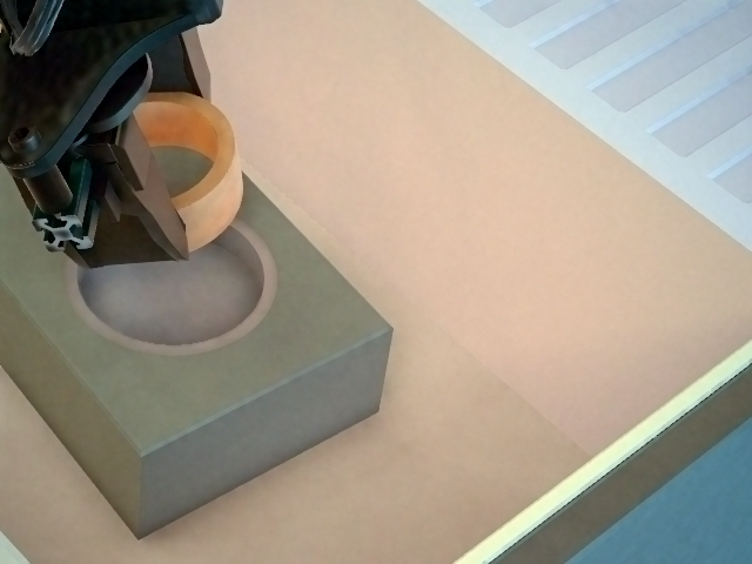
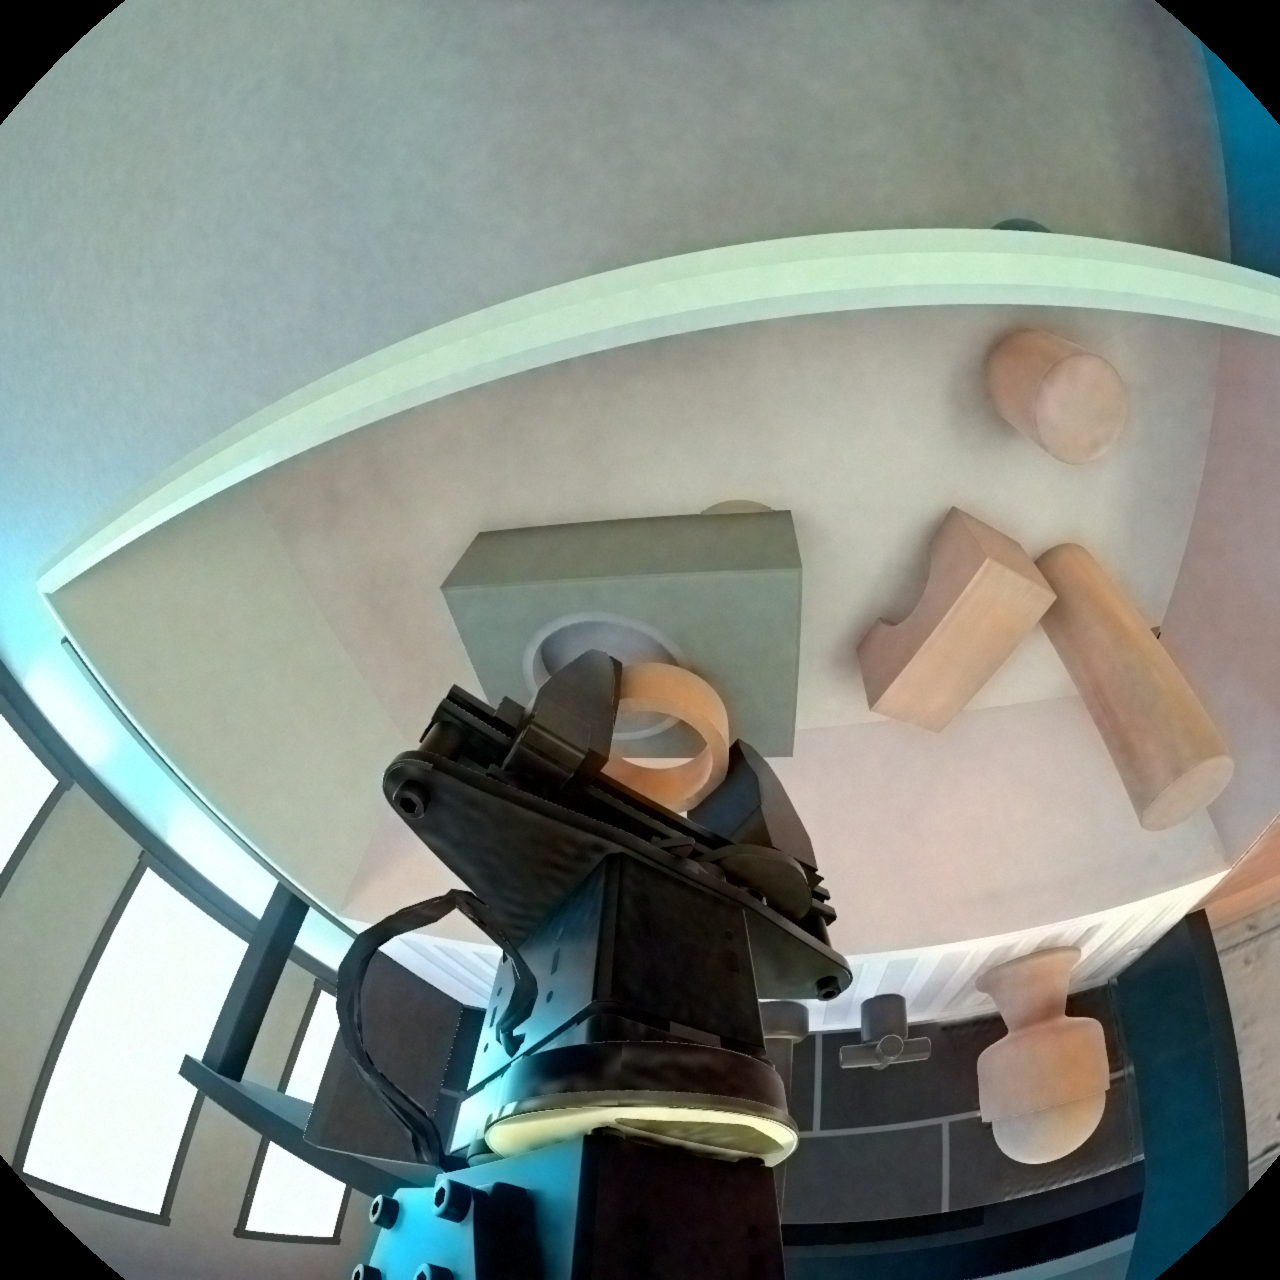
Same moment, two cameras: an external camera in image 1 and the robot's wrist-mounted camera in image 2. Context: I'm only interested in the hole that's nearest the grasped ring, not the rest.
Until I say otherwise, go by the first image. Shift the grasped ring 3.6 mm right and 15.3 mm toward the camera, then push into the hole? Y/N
No. Tilt the grasped ring's rear end 10° right and 4° away from the camera, pivoting on its leading end. Then make that move, and slide it straight in.
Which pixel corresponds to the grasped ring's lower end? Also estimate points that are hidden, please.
(159, 194)
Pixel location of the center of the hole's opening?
(171, 274)
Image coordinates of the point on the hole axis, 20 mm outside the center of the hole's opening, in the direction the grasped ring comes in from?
(173, 215)
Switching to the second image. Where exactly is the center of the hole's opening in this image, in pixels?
(607, 682)
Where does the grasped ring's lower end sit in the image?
(654, 725)
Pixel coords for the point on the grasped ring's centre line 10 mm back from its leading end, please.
(651, 748)
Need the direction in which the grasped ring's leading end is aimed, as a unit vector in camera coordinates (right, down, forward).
[0.11, -0.48, 0.87]
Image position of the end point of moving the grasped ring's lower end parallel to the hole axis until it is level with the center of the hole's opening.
(659, 695)
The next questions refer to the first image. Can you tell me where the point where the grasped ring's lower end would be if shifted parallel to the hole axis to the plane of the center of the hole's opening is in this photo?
(158, 228)
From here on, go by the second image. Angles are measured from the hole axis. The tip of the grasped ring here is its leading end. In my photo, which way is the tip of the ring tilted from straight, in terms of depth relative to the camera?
Away from the camera
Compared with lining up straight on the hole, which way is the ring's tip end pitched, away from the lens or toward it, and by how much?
Away from the lens, 11°
